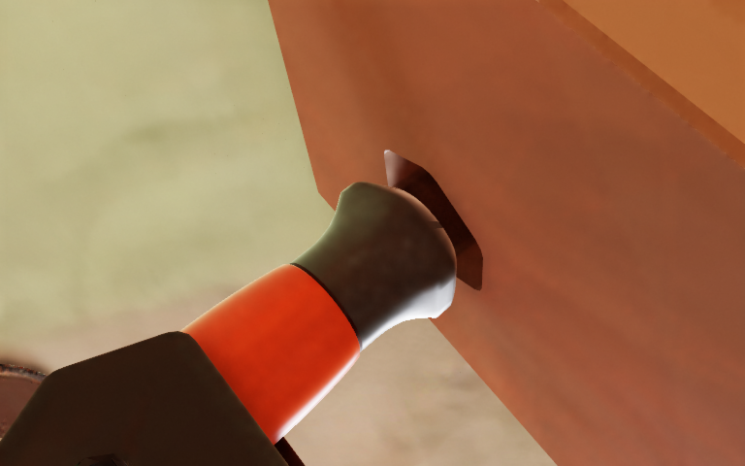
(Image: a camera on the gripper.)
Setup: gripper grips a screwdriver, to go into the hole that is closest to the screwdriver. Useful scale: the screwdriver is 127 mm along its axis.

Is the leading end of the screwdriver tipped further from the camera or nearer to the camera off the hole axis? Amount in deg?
Further, 7°

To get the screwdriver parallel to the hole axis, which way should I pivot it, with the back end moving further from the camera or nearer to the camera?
Further

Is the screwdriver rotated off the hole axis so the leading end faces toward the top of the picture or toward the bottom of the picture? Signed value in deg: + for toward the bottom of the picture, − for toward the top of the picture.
-4

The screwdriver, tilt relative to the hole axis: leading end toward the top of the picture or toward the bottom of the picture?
Up
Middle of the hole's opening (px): (432, 220)
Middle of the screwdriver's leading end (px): (420, 229)
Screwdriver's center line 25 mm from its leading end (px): (246, 372)
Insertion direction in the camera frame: [0.80, -0.55, 0.24]
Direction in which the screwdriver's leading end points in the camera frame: [0.73, -0.58, 0.36]
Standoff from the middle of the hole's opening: 0.2 cm
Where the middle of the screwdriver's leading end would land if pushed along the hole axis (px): (432, 221)
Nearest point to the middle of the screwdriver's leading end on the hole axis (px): (420, 229)
